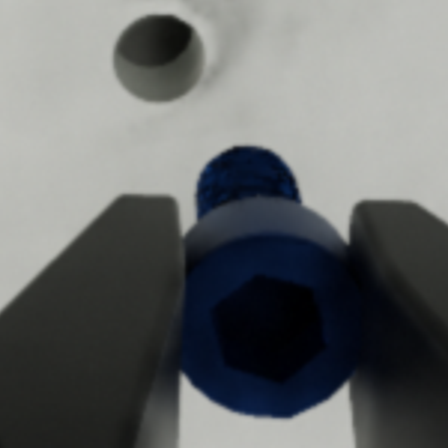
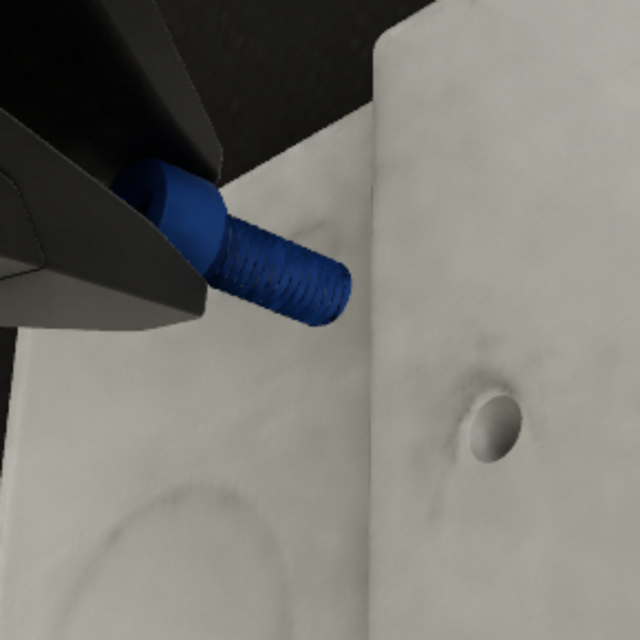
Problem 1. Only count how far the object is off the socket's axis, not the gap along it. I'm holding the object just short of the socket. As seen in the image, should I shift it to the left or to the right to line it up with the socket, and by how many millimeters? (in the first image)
To the left, 3.8 mm

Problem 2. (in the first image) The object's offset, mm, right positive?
3.8 mm

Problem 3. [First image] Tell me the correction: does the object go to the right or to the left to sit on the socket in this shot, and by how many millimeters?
To the left, 3.8 millimeters

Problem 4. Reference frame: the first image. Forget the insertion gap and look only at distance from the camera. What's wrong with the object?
Too far from the camera.

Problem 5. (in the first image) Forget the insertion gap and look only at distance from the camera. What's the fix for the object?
Move it toward the camera.

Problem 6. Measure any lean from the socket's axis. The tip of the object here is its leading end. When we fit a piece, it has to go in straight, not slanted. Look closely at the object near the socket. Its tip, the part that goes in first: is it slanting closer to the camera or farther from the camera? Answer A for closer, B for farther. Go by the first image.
B

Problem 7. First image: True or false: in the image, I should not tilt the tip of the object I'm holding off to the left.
False
